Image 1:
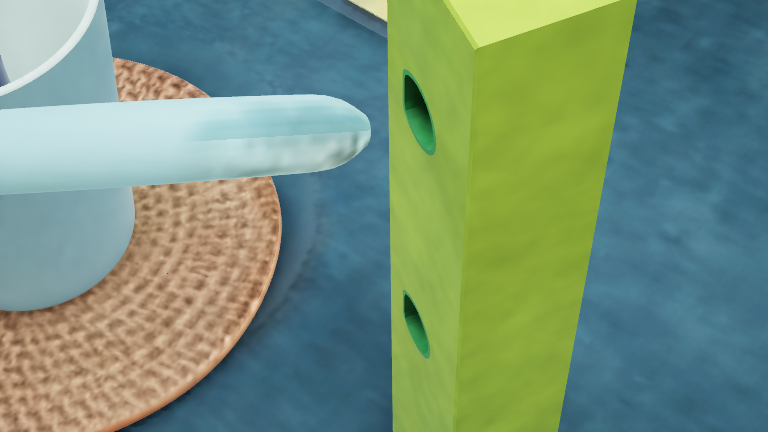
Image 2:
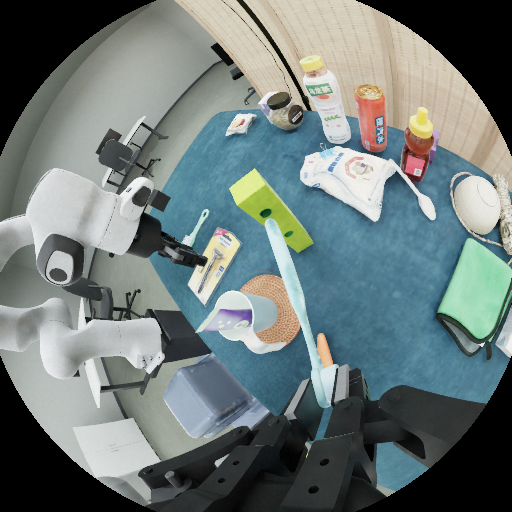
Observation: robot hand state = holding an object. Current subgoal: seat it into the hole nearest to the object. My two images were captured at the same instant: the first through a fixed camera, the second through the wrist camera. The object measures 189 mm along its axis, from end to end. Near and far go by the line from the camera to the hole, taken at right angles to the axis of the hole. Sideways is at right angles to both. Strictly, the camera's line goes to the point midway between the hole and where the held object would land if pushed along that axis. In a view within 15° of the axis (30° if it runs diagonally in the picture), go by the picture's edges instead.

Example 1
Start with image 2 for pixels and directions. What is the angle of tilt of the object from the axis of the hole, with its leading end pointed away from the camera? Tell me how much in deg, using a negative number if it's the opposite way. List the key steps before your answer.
If it were straight, the object would be seen about 56° from end-on
It's seen about 35° from end-on
Its back end leans 56 - 35 = 21° closer to the camera, so its leading end points farther from the camera
=> +21
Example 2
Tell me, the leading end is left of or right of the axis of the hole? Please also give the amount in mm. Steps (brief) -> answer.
Leading end at (269, 220), hole at (265, 213)
Gap along the axis ≈ 11.4 mm
Pushed straight in, it lands at (265, 213)
Its miss has a component of 0.2 px left
Scale that way ≈ 0.84 px/mm
Offset = 0.2 / 0.84 = 0.2 mm
=> left, 0.2 mm
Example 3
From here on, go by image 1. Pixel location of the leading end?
(362, 130)
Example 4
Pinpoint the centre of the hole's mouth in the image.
(417, 112)
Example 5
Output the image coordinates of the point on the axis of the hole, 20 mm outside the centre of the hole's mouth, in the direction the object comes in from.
(320, 145)
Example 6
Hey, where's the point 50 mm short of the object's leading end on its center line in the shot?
(114, 144)
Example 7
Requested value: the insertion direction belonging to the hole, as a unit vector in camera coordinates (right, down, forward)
[0.92, -0.33, 0.23]
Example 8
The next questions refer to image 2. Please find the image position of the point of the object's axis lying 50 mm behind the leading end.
(279, 248)
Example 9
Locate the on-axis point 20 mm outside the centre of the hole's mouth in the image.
(272, 225)
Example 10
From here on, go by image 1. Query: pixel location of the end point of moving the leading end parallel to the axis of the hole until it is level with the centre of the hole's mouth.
(416, 111)
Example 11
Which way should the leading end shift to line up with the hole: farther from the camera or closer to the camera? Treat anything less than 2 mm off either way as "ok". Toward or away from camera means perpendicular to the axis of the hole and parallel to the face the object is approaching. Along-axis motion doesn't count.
ok
